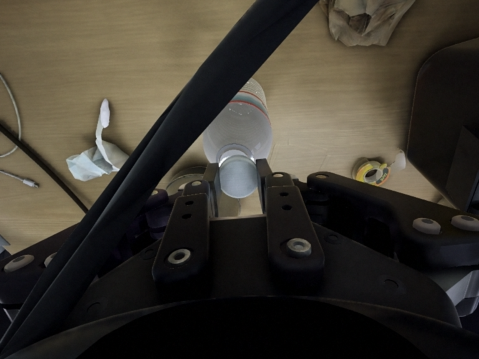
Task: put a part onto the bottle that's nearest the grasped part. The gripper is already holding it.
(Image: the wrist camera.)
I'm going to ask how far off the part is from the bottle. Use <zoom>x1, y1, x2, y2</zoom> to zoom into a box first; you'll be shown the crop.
<zoom>180, 130, 280, 230</zoom>
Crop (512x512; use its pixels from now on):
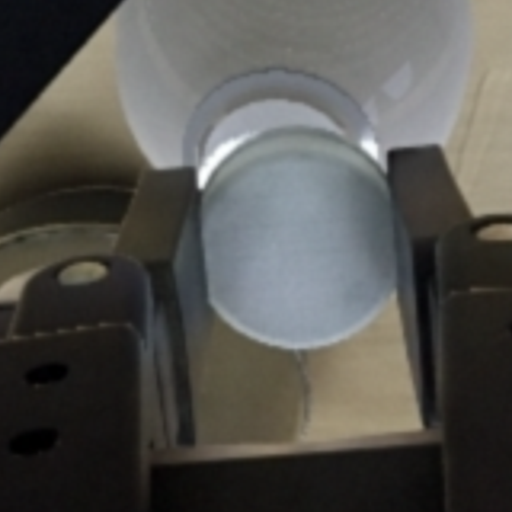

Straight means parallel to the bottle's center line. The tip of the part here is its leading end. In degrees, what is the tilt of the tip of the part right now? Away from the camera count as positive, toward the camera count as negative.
+15°

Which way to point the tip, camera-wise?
Toward the camera.
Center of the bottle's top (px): (274,200)
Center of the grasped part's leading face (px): (297,226)
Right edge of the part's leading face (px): (400,235)
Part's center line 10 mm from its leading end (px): (298,250)
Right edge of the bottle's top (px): (354,208)
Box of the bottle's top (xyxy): [197, 131, 353, 264]
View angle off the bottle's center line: 32 degrees
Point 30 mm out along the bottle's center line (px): (258,334)
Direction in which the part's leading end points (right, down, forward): [-0.02, -0.34, 0.94]
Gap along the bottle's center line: 5.3 mm
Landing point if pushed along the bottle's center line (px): (299,205)
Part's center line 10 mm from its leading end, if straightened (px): (294,268)
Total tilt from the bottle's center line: 15 degrees
